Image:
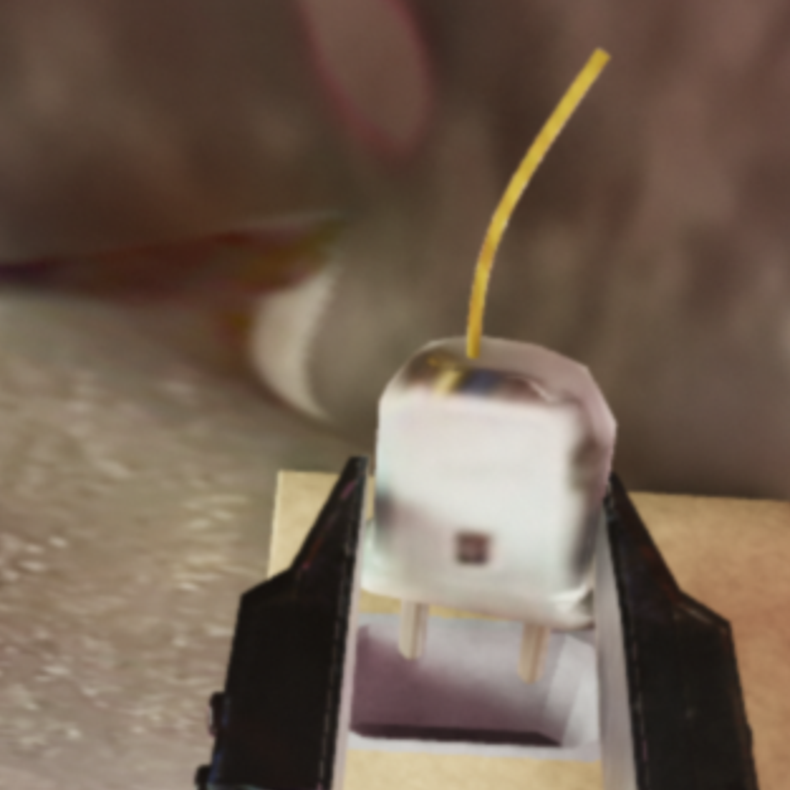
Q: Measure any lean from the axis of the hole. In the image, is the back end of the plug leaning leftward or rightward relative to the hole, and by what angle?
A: Leftward, 4°

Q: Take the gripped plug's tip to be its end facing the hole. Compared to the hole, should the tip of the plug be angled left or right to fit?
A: Left.

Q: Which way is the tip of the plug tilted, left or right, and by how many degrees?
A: Right, 4 degrees

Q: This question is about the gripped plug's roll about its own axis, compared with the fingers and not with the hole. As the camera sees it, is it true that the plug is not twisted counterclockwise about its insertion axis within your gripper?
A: Yes

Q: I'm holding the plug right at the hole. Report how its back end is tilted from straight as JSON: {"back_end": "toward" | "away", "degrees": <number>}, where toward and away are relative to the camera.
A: {"back_end": "away", "degrees": 15}

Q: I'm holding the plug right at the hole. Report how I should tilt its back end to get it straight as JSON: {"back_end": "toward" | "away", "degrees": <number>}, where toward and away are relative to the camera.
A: {"back_end": "toward", "degrees": 15}

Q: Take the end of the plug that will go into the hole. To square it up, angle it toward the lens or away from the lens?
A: Away from the lens

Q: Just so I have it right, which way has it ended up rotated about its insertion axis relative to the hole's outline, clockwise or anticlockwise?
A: Clockwise

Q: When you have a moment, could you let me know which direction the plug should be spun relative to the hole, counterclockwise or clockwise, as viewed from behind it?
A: Counterclockwise

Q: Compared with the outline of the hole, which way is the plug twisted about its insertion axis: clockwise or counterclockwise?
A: It's twisted clockwise.
